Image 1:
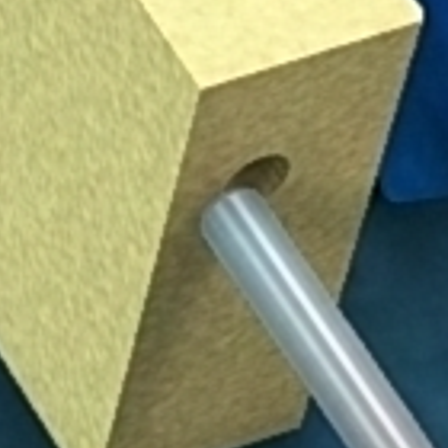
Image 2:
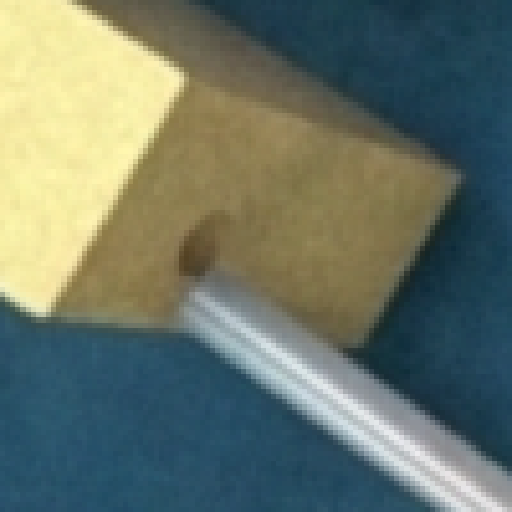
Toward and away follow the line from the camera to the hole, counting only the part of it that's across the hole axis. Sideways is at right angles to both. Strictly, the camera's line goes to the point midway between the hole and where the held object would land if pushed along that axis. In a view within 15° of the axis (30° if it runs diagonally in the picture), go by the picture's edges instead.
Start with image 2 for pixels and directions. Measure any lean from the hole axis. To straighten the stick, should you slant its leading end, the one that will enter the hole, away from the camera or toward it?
toward
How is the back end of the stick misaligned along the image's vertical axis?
Tilted down
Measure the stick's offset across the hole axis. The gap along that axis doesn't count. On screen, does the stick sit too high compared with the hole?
No
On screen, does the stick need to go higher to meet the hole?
Yes
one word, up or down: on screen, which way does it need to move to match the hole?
up
